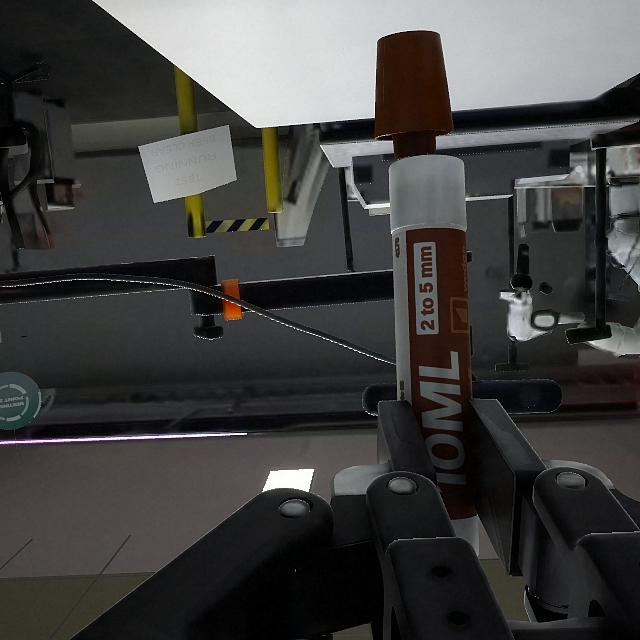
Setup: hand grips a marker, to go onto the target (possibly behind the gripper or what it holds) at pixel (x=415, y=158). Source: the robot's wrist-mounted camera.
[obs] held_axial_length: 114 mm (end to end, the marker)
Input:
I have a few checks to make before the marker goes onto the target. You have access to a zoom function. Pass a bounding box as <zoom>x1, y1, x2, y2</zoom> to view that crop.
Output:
<zoom>340, 130, 530, 320</zoom>
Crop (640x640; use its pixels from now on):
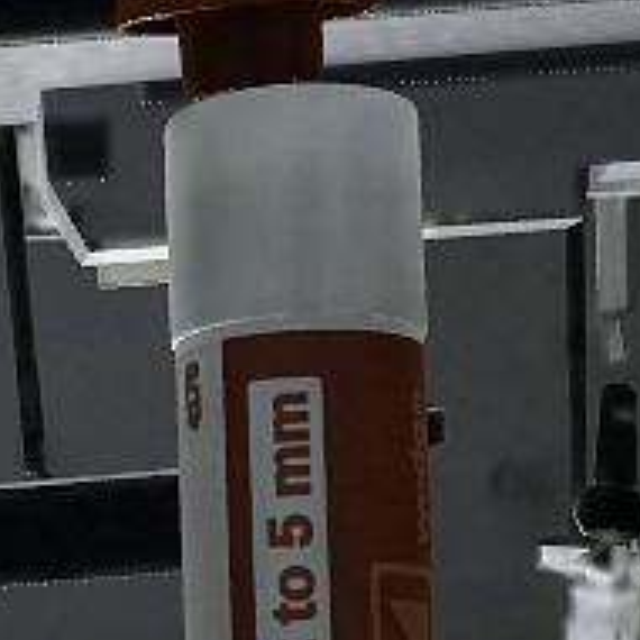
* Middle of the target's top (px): (253, 95)
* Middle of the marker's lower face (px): (290, 120)
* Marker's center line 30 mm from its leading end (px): (305, 540)
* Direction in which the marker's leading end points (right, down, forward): [-0.02, -1.00, 0.09]
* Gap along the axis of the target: 2.1 mm
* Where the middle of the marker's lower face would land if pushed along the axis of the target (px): (288, 90)
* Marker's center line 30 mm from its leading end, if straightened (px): (313, 541)
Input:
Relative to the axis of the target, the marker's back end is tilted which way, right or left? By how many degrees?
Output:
Left, 1 degree
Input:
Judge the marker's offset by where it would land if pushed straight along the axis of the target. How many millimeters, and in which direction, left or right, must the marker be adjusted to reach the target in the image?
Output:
2.5 mm, left
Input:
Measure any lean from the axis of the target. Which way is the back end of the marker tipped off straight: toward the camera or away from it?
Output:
The back end is tipped toward the camera.
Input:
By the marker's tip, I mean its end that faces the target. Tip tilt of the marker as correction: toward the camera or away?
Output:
As correction, the tip should be tilted 13° toward the camera.
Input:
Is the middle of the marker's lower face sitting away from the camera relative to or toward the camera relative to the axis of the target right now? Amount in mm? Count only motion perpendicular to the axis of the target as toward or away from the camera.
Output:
Can't tell exactly from this view: probably between 13.0 mm toward and 1.0 mm away. A closer look or another angle would help.
